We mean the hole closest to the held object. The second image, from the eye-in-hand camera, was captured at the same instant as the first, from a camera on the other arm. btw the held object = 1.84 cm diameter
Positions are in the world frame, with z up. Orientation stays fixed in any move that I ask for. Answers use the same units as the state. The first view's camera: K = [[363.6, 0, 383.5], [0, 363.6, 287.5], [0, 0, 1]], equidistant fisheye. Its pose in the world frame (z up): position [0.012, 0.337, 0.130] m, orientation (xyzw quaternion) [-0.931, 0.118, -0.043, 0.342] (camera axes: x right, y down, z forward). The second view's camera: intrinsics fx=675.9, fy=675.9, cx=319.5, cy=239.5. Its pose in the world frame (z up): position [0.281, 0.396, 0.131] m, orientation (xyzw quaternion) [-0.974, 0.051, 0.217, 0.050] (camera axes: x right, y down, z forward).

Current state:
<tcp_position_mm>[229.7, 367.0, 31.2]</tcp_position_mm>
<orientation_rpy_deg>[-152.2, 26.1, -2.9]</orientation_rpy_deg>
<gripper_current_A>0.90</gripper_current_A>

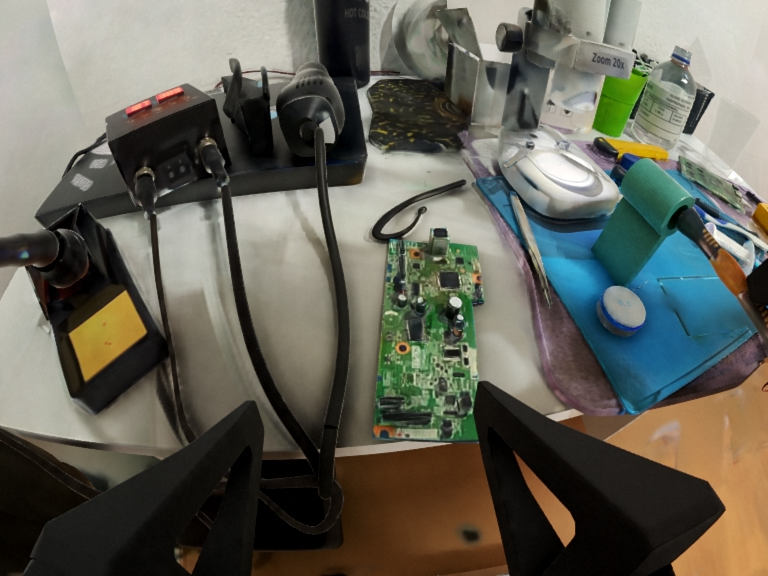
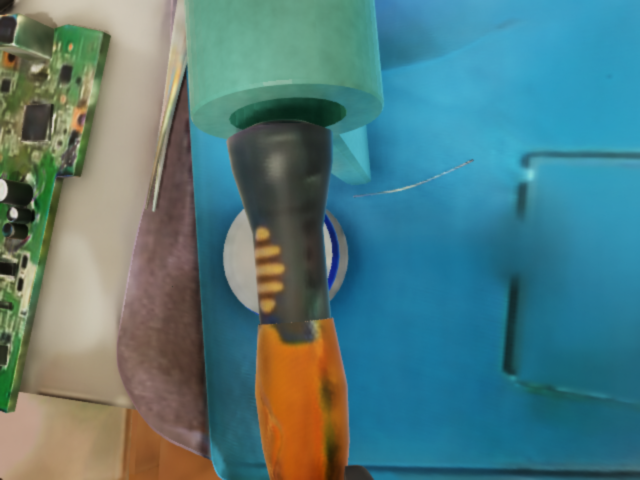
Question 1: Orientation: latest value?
[-152.2, 26.1, -2.9]
